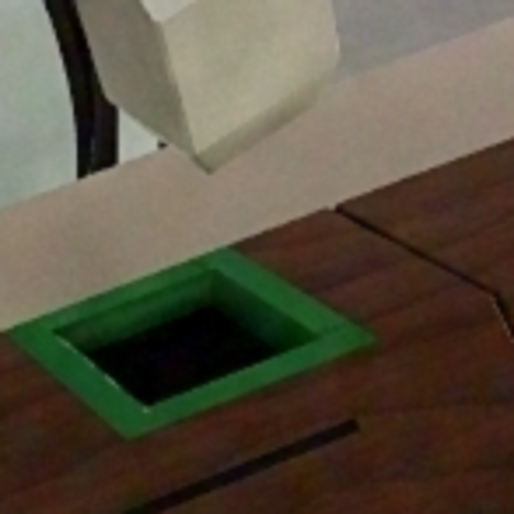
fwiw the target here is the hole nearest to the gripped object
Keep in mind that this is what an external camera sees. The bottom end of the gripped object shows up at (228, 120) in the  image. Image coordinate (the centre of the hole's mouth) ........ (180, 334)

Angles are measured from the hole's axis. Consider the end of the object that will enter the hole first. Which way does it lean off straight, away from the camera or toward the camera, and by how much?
Away from the camera, 12°

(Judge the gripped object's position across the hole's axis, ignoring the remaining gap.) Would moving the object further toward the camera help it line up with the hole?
Yes

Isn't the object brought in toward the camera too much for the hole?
No

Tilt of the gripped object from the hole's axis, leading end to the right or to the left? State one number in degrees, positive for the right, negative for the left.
10

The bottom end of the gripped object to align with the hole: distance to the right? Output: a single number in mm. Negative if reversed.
-4.3

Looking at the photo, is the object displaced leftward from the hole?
No
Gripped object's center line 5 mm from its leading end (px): (213, 58)
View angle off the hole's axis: 61 degrees
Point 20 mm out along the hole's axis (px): (162, 75)

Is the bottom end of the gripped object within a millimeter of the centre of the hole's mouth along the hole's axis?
No
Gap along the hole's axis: 15.6 mm
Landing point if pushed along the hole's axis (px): (236, 317)
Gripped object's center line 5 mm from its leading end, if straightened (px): (225, 48)
